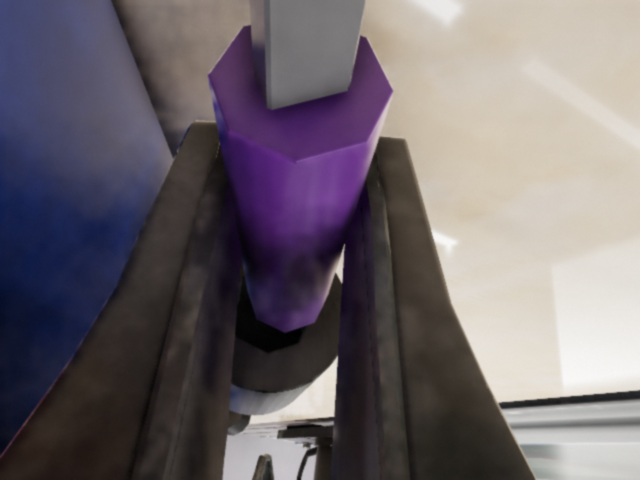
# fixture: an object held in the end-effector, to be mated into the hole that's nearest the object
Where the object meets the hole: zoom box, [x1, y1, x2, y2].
[80, 120, 370, 410]
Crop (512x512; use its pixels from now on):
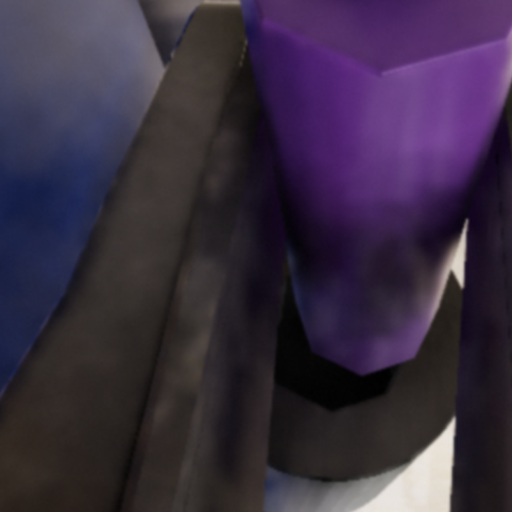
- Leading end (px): x=366, y=306
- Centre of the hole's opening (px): x=337, y=333
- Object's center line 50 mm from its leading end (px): x=383, y=50
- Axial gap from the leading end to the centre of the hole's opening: 4.3 mm
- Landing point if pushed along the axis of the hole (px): x=361, y=318
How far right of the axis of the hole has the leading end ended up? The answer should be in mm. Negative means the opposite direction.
+2.0
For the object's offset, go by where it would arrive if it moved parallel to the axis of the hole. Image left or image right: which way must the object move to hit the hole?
Image left
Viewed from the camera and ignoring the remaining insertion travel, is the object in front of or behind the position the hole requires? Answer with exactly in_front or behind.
behind
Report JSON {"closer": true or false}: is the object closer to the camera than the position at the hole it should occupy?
{"closer": false}
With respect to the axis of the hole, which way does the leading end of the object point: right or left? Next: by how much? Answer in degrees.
Right, 5.1°
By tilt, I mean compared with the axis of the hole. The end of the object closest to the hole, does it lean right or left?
It leans right.
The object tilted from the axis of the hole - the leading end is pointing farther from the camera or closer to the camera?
Farther
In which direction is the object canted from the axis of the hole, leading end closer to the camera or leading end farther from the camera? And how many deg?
Farther, 3.9°
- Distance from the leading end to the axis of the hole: 3.2 mm
